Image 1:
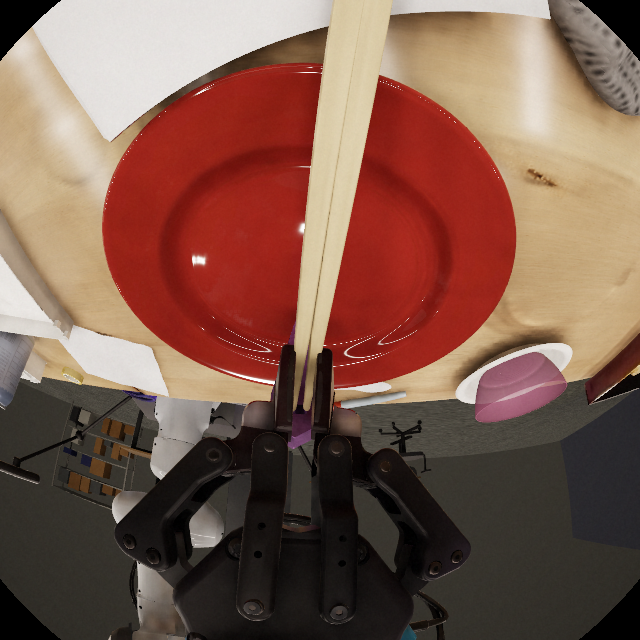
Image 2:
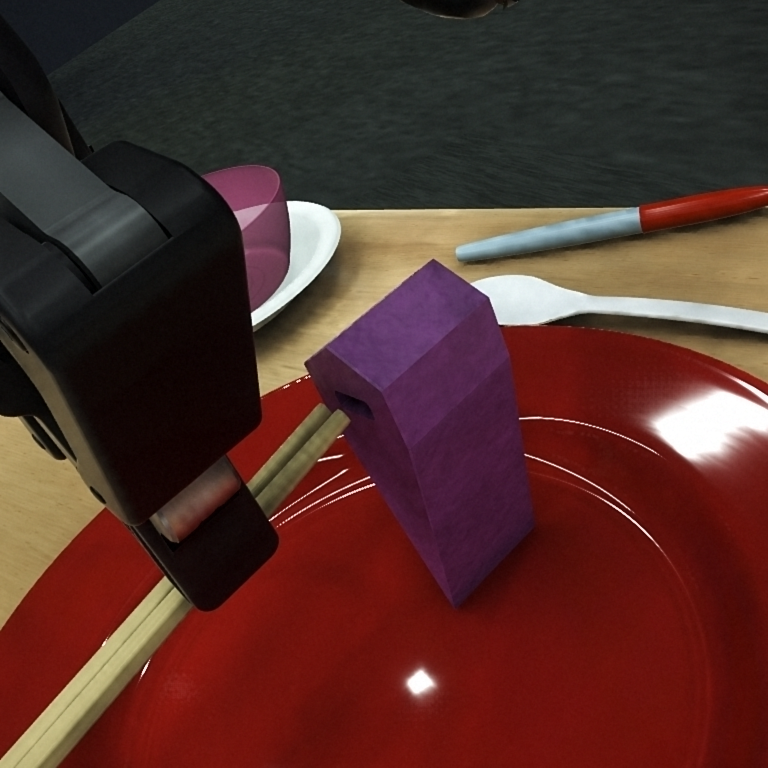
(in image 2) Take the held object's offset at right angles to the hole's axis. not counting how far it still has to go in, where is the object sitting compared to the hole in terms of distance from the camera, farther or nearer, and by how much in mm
farther, 1.4 mm
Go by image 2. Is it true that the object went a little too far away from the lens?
Yes
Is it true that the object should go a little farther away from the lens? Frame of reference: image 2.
No
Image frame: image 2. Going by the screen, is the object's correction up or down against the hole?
The correction is down on the screen.
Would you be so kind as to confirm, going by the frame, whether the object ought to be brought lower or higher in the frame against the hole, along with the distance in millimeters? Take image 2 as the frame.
Lower, 1.7 mm
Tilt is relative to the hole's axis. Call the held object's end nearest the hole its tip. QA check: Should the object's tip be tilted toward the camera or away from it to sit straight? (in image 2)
The tip should be tilted 6° away from the camera.
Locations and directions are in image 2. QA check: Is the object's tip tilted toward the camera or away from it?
The tip is tilted 6° toward the camera.
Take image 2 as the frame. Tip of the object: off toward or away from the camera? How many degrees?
Toward, 6°
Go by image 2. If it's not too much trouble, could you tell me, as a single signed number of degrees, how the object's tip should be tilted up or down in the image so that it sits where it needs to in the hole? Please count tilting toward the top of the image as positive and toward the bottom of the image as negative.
-8°
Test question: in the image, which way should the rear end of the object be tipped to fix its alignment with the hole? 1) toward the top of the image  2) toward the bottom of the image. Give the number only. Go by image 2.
1
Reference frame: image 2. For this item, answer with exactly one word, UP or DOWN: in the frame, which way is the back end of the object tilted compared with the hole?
DOWN
